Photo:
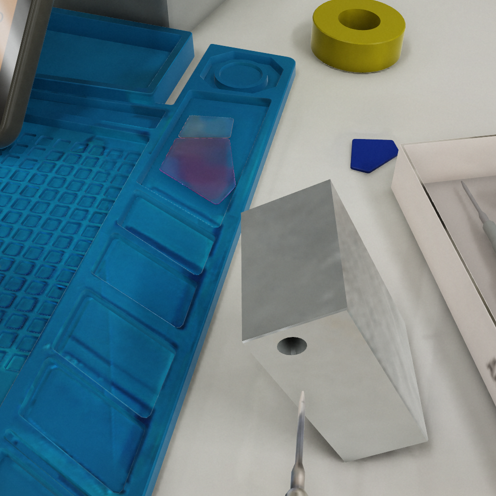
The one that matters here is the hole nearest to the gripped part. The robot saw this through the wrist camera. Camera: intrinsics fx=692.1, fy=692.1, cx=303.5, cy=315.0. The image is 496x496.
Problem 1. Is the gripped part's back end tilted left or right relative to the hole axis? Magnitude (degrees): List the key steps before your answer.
Leading end at x=302, y=391
20 mm back along its center line: x=298, y=468
If it were straight, that would be at x=308, y=470
The difference has a component of 10.0 px left
At about 4.67 px/mm, that's 10.0 / 4.67 = 2.1 mm
Its back end leans asin(2.1 / 20) = 6° that way, so its leading end points right
=> left, 6°

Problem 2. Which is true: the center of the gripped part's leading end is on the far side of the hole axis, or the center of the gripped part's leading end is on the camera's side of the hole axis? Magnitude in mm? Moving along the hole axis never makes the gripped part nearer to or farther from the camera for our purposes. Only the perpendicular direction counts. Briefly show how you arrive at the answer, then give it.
Leading end at x=302, y=391, hole at x=292, y=346
Gap along the axis ≈ 10.4 mm
Pushed straight in, it lands at x=300, y=355
Its miss has a component of 9.7 px away from the camera
Scale that way ≈ 2.48 px/mm
Offset = 9.7 / 2.48 = 3.9 mm
=> far side, 3.9 mm

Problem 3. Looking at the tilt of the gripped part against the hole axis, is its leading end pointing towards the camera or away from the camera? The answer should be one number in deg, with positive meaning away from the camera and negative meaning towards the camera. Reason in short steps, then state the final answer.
Leading end at x=302, y=391
20 mm back along its center line: x=298, y=468
If it were straight, that would be at x=308, y=470
The difference has a component of 1.5 px towards the camera
At about 2.16 px/mm, that's 1.5 / 2.16 = 0.7 mm
Its back end leans asin(0.7 / 20) = 2° that way, so its leading end points away from the camera
=> 2

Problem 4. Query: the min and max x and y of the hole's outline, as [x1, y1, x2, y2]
[277, 337, 307, 355]

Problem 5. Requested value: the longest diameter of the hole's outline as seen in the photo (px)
30 px

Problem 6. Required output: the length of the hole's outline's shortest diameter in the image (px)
18 px

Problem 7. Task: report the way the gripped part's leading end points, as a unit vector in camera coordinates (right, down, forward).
[0.05, -0.75, 0.66]

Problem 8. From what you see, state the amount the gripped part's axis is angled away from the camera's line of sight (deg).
55°

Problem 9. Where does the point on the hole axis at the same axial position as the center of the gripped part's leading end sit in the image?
x=294, y=382
